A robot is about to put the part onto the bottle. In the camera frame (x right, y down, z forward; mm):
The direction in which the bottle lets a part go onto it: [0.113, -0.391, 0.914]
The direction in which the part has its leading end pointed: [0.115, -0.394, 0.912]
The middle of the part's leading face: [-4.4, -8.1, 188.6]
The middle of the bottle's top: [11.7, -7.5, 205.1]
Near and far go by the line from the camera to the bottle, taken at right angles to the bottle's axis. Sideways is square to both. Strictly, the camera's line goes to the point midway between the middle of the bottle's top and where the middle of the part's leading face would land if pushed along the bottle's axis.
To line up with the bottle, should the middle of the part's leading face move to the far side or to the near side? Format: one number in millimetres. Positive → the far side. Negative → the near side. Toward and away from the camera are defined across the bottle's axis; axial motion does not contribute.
3
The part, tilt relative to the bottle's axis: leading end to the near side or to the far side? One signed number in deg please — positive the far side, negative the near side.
-0.3
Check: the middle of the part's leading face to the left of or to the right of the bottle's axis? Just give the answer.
Left
